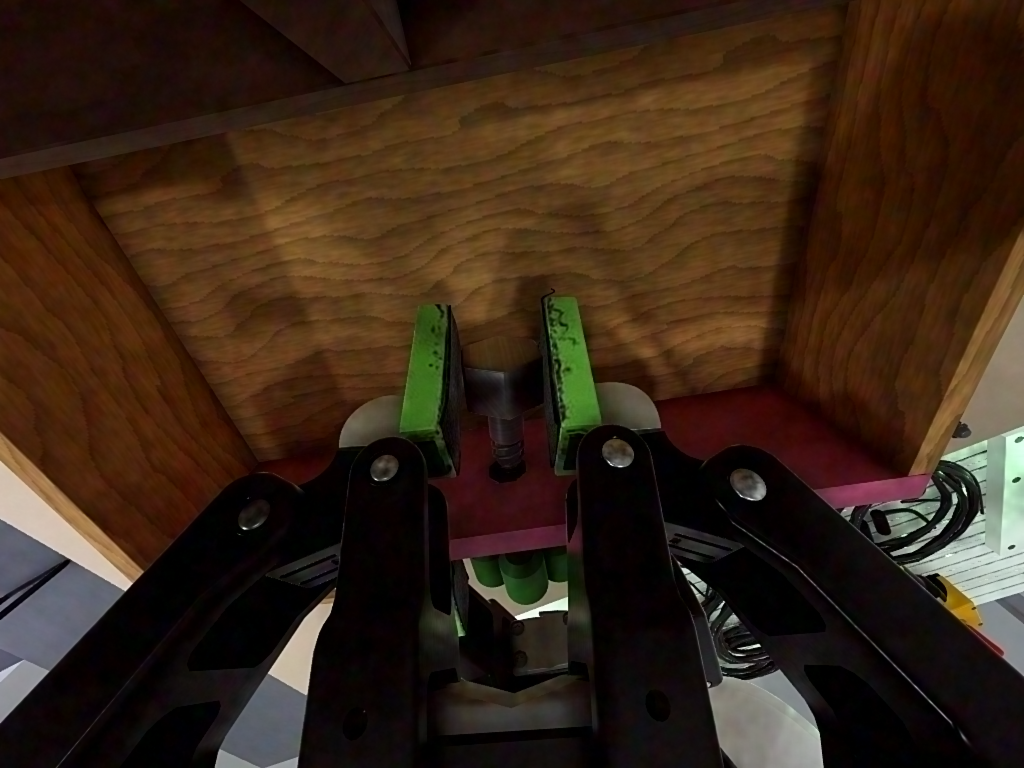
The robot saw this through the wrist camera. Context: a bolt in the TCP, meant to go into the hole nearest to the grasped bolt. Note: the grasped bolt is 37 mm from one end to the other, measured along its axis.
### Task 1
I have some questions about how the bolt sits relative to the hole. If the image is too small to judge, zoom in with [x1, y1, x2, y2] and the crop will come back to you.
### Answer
[400, 310, 600, 510]
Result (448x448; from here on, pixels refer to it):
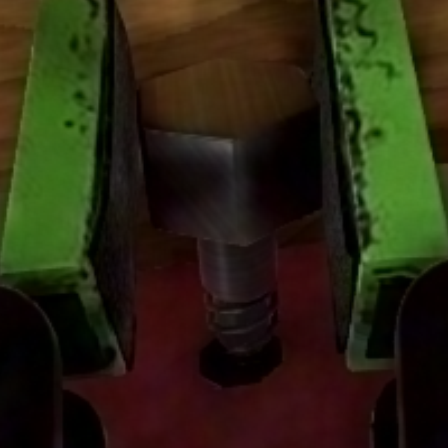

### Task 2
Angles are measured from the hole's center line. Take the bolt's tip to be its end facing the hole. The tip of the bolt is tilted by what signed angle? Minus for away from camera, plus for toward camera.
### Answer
-2°

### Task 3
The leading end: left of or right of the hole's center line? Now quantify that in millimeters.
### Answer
right, 0.9 mm

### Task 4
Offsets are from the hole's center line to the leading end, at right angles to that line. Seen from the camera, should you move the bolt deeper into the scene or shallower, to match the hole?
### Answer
Deeper

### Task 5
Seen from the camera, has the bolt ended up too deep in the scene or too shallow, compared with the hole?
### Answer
Too shallow

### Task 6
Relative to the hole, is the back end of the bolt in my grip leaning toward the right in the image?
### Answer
Yes

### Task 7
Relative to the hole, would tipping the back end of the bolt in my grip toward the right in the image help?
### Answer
No
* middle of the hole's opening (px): (239, 351)
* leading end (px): (244, 344)
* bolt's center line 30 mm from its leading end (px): (229, 146)
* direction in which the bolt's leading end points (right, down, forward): [0.06, 0.87, 0.48]
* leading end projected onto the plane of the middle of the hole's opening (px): (247, 358)
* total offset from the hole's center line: 1.9 mm
